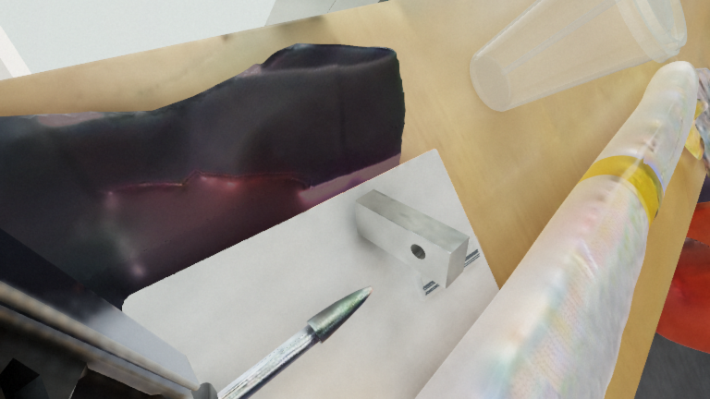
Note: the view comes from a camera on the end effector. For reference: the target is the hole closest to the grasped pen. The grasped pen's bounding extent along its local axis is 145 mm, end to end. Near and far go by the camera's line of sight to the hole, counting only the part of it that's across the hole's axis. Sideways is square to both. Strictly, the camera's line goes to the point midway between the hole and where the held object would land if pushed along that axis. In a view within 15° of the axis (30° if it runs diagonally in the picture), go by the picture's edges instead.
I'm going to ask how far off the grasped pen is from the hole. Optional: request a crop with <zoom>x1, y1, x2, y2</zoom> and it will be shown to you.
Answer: <zoom>290, 180, 470, 360</zoom>
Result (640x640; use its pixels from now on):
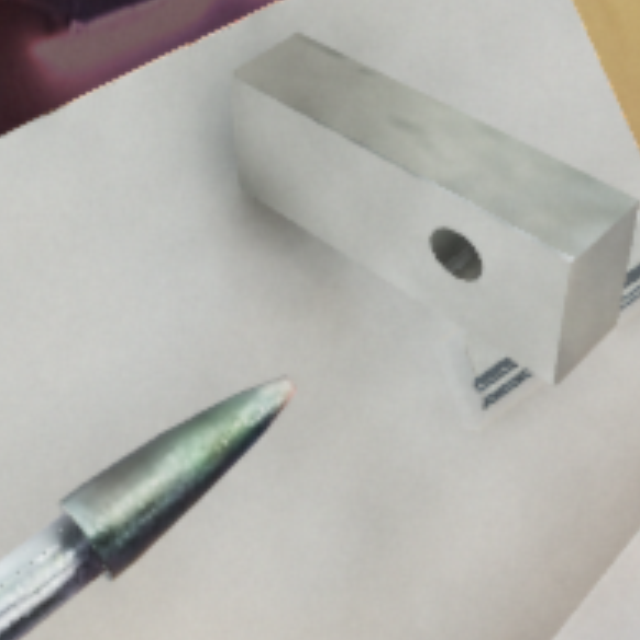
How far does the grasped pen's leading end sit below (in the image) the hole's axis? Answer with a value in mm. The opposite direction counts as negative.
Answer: -0.9
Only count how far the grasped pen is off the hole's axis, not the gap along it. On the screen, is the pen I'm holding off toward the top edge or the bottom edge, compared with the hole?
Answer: top
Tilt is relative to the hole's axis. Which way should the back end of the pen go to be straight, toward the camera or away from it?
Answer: Toward the camera, by 7.7°.
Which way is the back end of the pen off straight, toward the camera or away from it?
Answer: Away from the camera, by 7.7°.
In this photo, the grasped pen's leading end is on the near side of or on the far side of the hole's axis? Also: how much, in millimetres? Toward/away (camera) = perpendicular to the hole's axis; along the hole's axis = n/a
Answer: 0.7 mm to the far side
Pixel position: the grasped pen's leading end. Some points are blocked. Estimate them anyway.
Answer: (290,382)
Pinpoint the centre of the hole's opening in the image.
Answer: (455,254)
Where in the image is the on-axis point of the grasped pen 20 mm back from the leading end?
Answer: (154,490)
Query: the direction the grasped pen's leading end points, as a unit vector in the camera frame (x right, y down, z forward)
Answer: [0.77, -0.48, 0.42]
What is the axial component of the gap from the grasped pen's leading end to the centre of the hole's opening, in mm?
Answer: 29.9
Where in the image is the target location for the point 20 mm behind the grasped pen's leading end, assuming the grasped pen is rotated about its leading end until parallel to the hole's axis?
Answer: (161,489)
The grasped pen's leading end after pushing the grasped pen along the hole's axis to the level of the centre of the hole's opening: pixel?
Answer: (448,251)
